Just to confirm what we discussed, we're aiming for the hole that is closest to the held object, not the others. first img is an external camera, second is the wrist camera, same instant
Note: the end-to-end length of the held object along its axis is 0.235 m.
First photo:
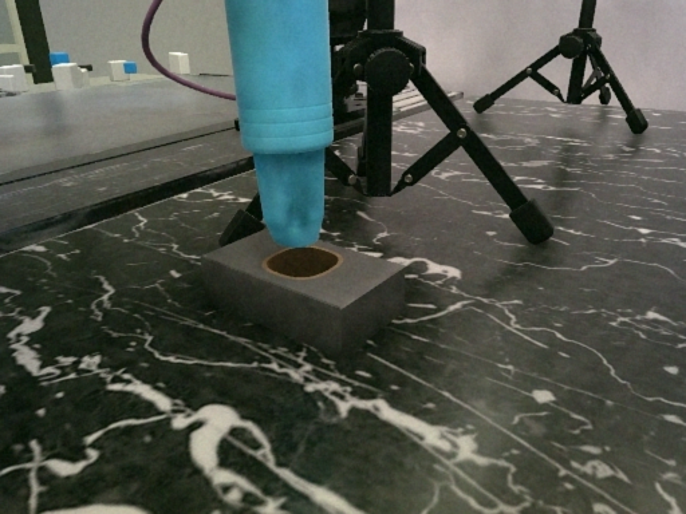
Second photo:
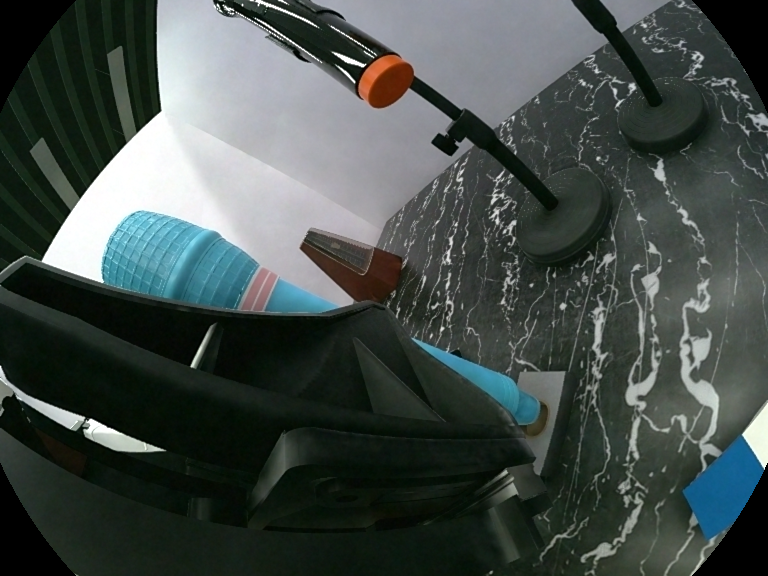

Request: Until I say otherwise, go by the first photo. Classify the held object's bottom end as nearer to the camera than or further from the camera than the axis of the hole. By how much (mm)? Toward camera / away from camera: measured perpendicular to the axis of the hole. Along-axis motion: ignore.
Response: Nearer, 7.1 mm

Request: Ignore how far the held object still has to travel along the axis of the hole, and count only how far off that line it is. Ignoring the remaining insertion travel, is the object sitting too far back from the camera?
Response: No.

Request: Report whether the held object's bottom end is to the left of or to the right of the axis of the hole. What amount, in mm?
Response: Left, 2.2 mm

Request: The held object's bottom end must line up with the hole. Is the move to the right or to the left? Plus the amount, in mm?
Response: Right, 2.2 mm

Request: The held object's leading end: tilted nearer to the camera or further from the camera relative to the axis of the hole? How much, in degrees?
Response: Nearer, 3.0°

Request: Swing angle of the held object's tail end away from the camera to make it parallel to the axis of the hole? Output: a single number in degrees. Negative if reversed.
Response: -3.0
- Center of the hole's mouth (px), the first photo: (302, 261)
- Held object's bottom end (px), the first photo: (296, 241)
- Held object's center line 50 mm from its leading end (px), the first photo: (285, 102)
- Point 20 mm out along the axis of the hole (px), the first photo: (300, 213)
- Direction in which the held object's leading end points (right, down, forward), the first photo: [0.04, 0.93, 0.37]
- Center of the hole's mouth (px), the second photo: (531, 418)
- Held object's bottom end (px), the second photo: (531, 411)
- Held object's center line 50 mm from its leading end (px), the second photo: (481, 397)
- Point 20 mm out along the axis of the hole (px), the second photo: (515, 412)
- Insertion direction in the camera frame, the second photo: [0.83, 0.46, 0.32]
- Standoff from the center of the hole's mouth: 11.7 mm
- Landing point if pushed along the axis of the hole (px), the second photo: (540, 414)
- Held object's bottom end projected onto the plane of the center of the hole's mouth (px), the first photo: (297, 269)
